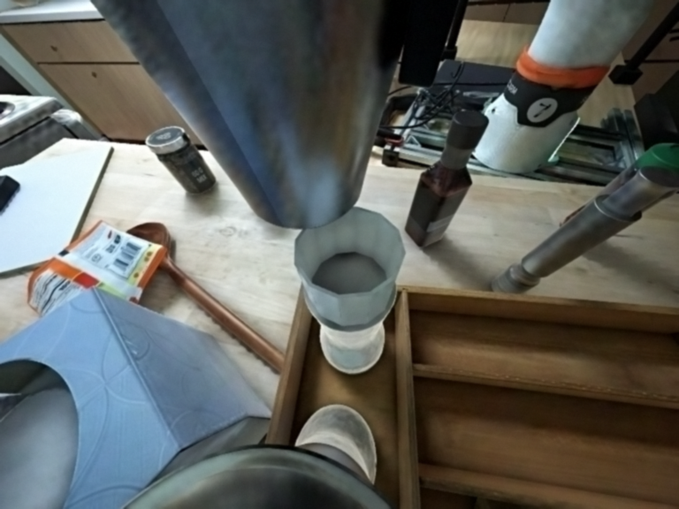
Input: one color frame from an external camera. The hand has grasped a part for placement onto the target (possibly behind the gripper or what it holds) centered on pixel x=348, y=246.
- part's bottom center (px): (304, 183)
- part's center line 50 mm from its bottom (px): (274, 8)
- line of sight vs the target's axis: 35°
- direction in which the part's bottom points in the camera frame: [0.00, 0.51, 0.86]
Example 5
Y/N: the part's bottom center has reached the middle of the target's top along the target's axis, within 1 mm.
no
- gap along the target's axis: 8.5 mm
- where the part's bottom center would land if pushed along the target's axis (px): (308, 199)
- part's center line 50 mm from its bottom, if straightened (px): (264, 6)
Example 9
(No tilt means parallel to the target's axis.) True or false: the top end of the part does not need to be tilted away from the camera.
False
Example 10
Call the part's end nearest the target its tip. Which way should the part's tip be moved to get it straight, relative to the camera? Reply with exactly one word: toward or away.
toward
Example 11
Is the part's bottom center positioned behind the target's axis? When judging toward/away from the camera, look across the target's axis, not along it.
yes
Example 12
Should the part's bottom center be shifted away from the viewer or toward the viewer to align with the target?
toward
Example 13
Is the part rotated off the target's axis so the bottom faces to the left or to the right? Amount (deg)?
left, 3°
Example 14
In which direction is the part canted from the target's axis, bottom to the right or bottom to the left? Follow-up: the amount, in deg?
left, 3°
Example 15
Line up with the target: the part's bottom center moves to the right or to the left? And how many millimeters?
right, 13.4 mm
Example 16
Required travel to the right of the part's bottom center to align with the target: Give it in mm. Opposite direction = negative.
13.4
